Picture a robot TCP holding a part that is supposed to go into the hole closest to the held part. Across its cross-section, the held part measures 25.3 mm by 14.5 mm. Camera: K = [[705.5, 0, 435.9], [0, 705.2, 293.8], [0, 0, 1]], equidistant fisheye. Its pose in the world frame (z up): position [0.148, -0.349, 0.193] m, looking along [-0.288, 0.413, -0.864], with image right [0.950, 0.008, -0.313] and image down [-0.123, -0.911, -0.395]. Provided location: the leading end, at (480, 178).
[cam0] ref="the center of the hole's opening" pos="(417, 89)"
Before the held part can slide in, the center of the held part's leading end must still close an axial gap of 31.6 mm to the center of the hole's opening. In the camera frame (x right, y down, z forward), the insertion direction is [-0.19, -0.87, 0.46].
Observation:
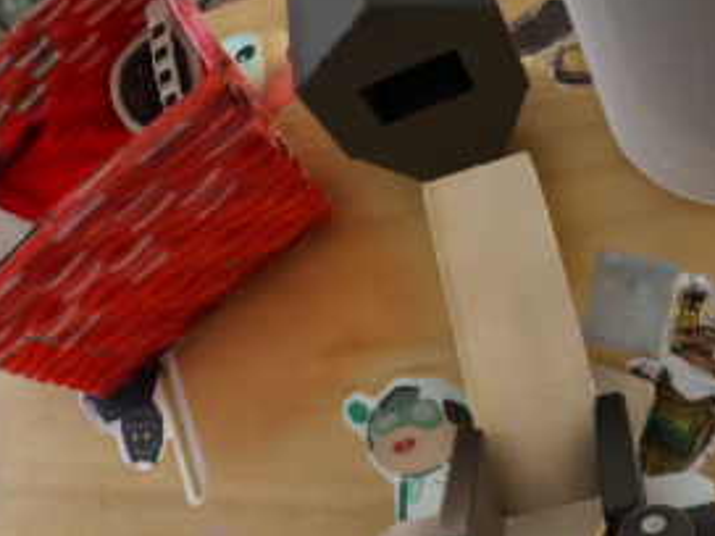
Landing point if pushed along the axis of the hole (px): (452, 84)
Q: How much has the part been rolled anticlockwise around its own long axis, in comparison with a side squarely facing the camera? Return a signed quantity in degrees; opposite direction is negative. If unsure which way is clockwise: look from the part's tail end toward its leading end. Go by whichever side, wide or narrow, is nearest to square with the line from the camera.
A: 7
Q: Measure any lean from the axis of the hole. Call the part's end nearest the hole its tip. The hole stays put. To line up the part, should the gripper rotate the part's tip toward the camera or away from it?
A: Rotate the tip 12° away from the camera.
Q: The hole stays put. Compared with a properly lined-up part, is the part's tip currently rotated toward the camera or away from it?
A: The tip is rotated 12° toward the camera.
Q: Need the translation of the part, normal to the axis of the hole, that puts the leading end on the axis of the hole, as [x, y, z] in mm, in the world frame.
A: [-8.5, -1.8, 3.1]
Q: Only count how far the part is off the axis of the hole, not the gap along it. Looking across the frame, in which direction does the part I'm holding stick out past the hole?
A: To the right.
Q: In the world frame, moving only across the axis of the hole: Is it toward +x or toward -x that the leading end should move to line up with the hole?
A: -x
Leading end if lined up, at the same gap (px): (441, 184)
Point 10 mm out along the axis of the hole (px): (424, 116)
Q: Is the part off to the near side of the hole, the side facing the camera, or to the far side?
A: far
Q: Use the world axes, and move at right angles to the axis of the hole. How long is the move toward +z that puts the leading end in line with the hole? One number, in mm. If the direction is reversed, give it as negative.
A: 3.1
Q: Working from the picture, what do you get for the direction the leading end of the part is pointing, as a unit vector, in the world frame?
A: [-0.16, 0.97, 0.20]
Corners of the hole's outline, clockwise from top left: (356, 90), (455, 49), (475, 88), (383, 126)
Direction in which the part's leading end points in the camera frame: [-0.20, -0.94, 0.28]
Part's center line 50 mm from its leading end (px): (532, 387)
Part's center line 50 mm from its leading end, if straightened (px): (534, 375)
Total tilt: 12°
